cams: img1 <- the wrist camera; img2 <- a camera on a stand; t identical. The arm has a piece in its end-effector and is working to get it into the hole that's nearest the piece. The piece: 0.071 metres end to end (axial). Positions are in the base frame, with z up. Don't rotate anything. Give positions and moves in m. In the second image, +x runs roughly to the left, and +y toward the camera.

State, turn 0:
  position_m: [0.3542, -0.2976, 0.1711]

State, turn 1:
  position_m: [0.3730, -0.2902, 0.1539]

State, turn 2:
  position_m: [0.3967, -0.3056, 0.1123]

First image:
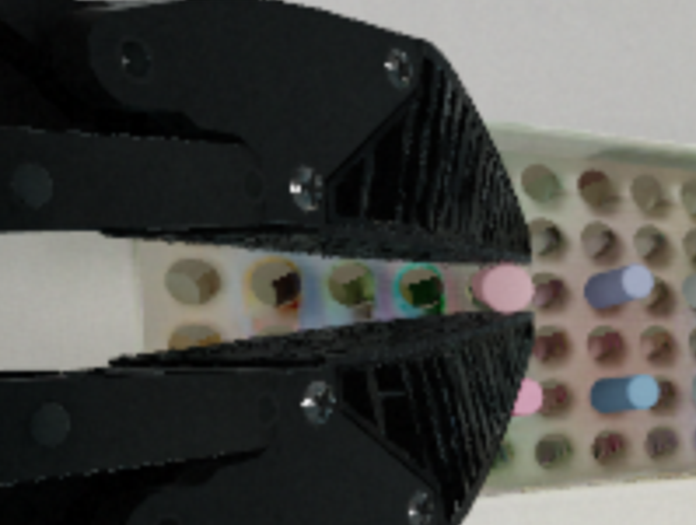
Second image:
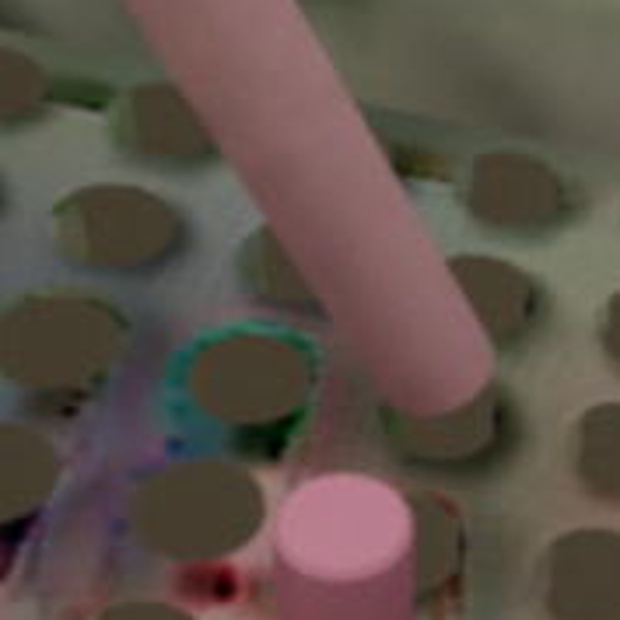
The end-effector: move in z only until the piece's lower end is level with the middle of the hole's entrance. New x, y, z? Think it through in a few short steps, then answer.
Now at [0.3967, -0.3056, 0.1123]
Move by [0.0000, 0.0000, -0.0048]
x: 0.3967 + 0.0000 = 0.3967
y: -0.3056 + 0.0000 = -0.3056
z: 0.1123 - 0.0048 = 0.1075
Answer: [0.3967, -0.3056, 0.1075]
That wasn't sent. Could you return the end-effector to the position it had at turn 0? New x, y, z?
[0.3542, -0.2976, 0.1711]
